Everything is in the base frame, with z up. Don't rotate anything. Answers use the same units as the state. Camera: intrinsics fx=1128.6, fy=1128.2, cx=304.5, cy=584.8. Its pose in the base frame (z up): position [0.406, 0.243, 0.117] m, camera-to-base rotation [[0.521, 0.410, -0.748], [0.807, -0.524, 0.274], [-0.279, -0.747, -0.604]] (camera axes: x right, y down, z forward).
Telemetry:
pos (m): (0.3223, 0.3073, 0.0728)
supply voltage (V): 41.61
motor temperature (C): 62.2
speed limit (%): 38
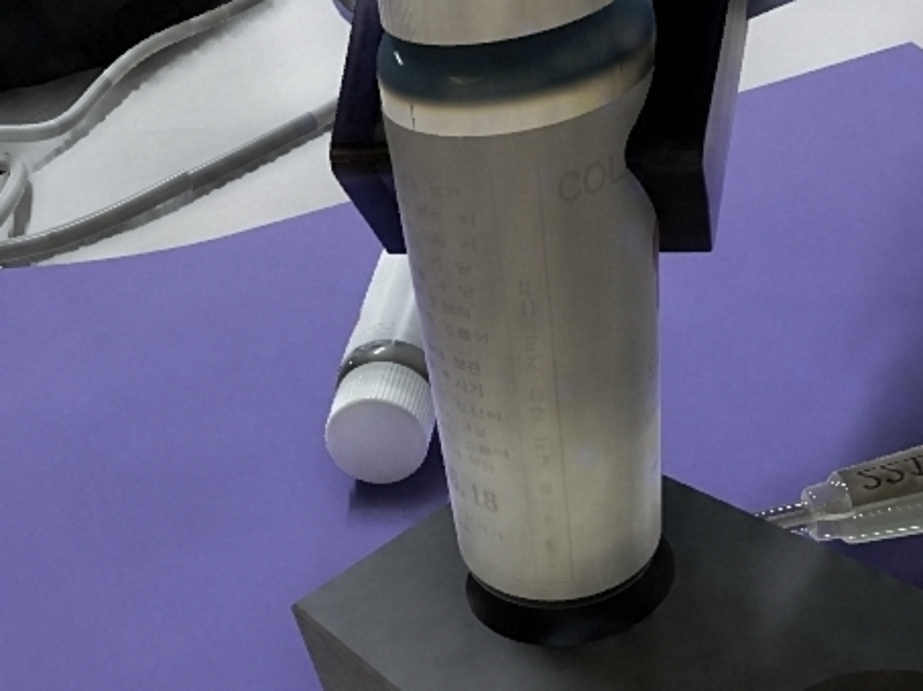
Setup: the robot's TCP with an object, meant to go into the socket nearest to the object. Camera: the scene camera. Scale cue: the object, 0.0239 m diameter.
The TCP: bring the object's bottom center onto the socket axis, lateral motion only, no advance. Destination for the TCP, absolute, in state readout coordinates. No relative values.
(0.3223, 0.3078, 0.0728)
